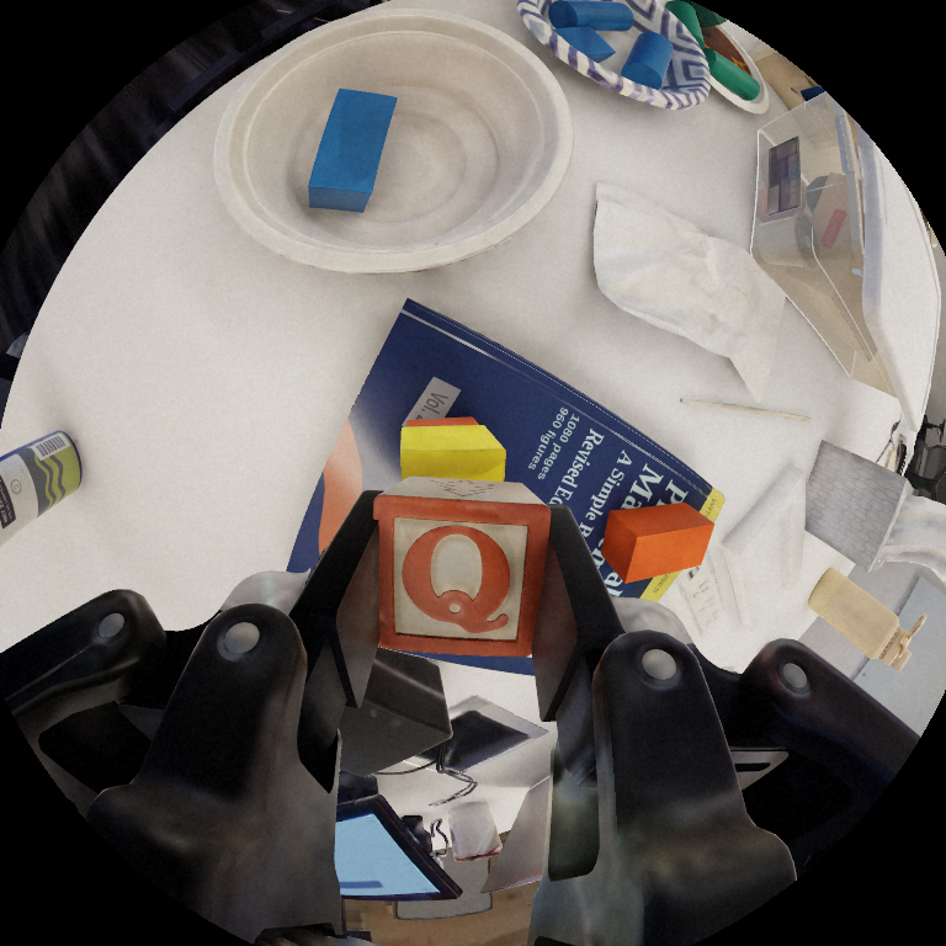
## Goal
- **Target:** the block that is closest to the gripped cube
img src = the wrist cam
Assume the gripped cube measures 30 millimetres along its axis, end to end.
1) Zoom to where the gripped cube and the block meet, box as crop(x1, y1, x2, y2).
crop(320, 390, 640, 710)
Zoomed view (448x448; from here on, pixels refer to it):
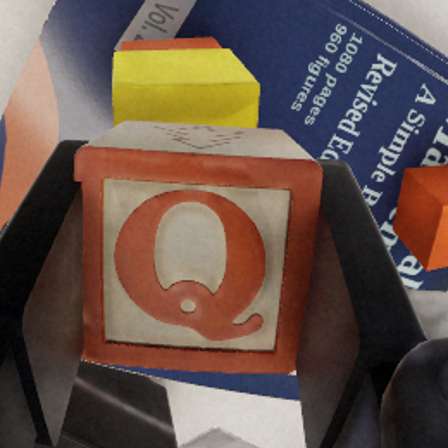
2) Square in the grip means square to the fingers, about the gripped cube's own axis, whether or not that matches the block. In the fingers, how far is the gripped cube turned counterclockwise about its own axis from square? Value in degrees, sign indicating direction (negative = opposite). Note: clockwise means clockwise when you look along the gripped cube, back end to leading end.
1
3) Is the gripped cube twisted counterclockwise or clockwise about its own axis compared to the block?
Clockwise
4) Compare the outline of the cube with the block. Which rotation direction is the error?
Clockwise
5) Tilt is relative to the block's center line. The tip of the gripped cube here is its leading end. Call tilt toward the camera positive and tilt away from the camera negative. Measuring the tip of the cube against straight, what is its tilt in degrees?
-18°
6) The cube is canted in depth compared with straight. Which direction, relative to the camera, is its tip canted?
Away from the camera
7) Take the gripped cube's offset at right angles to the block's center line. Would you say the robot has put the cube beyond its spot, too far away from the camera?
Yes
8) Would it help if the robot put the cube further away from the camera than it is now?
No
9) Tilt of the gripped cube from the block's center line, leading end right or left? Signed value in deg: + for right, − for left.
6
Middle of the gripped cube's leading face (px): (198, 206)
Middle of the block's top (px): (187, 156)
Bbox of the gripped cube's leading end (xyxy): [116, 119, 287, 285]
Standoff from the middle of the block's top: 16 mm
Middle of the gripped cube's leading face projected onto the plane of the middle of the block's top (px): (186, 167)
